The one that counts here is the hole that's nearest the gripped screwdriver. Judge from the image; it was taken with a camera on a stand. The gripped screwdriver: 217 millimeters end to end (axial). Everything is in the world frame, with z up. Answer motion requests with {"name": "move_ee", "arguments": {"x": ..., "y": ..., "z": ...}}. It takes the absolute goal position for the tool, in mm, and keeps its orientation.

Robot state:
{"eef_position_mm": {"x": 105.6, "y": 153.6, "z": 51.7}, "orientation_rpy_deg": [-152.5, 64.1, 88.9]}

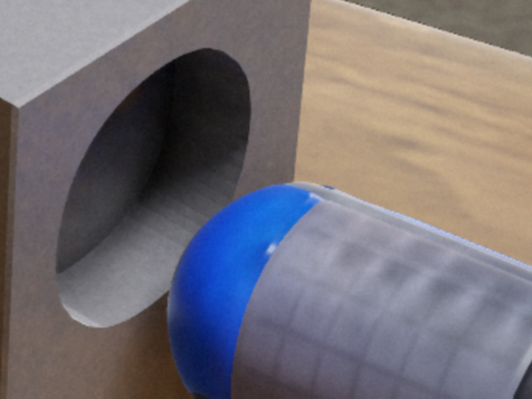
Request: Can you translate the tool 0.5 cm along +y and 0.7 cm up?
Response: {"name": "move_ee", "arguments": {"x": 105.6, "y": 158.6, "z": 58.7}}

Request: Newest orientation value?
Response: [-152.5, 64.1, 88.9]
